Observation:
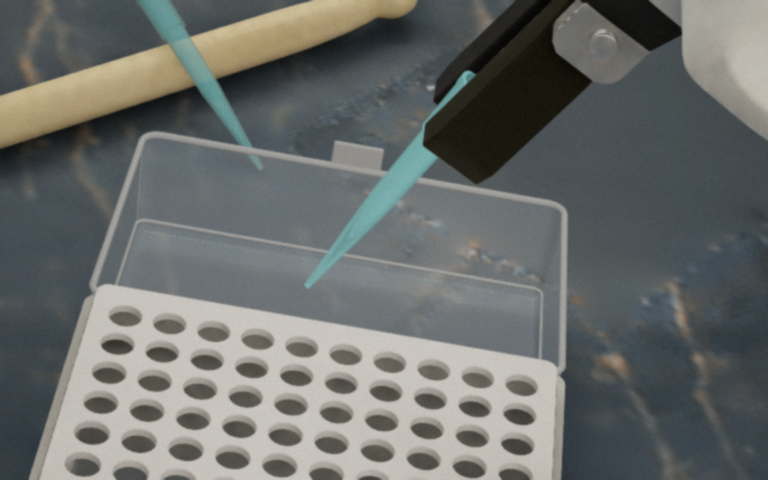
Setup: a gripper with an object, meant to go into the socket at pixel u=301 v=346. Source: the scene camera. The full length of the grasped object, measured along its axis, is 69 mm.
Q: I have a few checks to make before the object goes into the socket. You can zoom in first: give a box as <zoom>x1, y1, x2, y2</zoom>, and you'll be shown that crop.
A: <zoom>200, 190, 430, 420</zoom>
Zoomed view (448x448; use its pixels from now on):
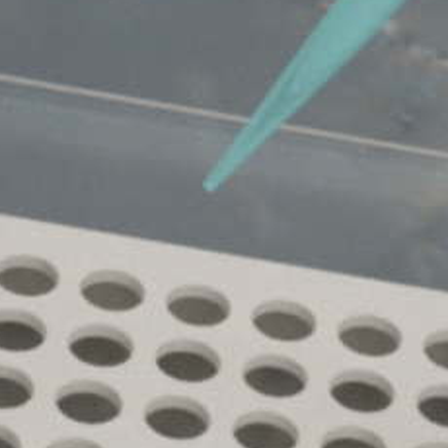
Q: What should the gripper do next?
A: Tilt the object's rear end 26 degrees left, pivoting on its lower end. Shift the object 6 mm toward the camera. Then guide it straight in.
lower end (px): (208, 186)
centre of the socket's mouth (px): (198, 304)
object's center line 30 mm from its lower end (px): (348, 23)
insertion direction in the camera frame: [-0.15, 0.79, 0.59]
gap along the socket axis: 13 mm
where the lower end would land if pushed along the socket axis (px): (194, 272)
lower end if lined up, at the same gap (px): (213, 218)
